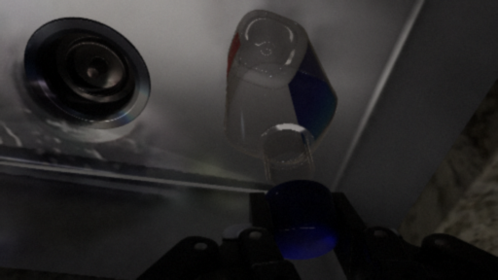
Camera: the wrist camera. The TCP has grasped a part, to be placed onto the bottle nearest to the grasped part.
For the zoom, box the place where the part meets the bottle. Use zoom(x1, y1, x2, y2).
zoom(210, 100, 380, 270)
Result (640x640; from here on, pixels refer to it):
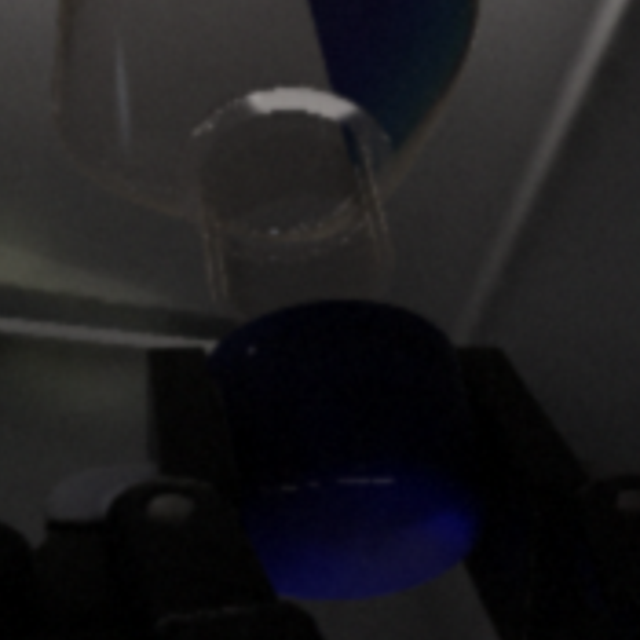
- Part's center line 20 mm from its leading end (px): [348, 530]
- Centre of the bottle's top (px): [300, 270]
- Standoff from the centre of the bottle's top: 22.6 mm
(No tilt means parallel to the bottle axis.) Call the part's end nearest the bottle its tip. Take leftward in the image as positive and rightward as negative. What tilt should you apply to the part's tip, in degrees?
2.5°
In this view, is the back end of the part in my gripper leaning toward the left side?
Yes
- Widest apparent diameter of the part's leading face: 261 px
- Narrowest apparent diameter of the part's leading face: 149 px
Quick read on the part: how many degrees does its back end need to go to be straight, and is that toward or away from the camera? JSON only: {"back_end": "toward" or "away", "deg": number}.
{"back_end": "toward", "deg": 10.5}
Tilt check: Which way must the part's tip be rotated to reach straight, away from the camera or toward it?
The tip must be rotated 10.5° away from the camera.
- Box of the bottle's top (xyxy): [206, 194, 394, 339]
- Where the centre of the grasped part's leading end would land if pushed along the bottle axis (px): [304, 258]
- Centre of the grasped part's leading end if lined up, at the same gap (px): [322, 390]
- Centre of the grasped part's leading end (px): [327, 378]
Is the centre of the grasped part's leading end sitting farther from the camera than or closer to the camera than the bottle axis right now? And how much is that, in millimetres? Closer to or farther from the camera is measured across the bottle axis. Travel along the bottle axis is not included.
Closer, 1.9 mm
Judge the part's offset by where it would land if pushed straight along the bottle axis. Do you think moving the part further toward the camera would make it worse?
Yes
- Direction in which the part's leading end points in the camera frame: [-0.02, -0.72, 0.70]
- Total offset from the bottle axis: 2.1 mm
